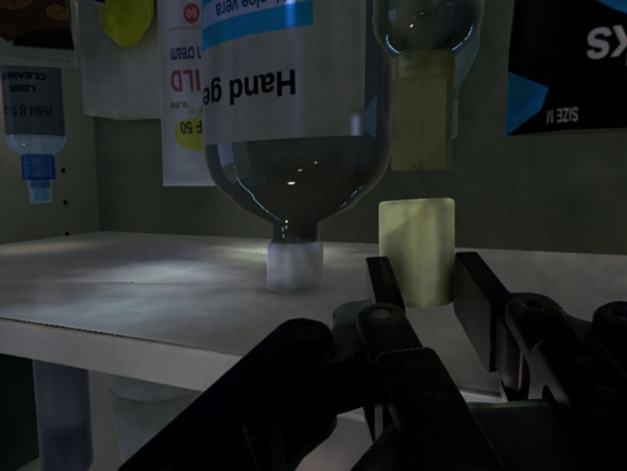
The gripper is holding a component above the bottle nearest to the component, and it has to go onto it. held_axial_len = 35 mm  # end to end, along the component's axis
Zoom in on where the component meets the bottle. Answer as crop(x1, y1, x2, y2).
crop(290, 140, 520, 370)
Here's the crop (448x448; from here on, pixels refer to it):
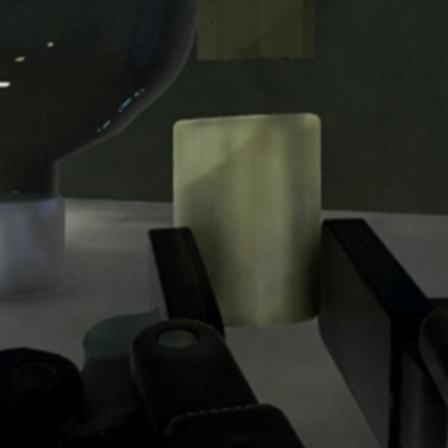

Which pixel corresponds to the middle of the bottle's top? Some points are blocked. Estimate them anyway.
(255, 58)

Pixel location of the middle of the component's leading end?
(245, 116)

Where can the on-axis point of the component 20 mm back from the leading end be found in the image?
(249, 232)

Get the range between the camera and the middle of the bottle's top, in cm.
18.7 cm

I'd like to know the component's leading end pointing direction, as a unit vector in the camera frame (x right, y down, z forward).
[-0.05, -1.00, -0.04]

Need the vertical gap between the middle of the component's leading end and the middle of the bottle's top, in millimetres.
10 mm

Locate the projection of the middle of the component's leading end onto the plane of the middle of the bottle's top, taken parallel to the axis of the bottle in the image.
(246, 58)

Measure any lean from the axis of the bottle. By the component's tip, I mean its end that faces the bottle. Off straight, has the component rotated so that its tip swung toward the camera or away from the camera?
Away from the camera

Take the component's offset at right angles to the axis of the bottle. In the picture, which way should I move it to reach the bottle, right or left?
right

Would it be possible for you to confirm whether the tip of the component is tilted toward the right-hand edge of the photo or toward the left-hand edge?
It is tilted toward the left-hand edge.

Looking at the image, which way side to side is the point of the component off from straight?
Left
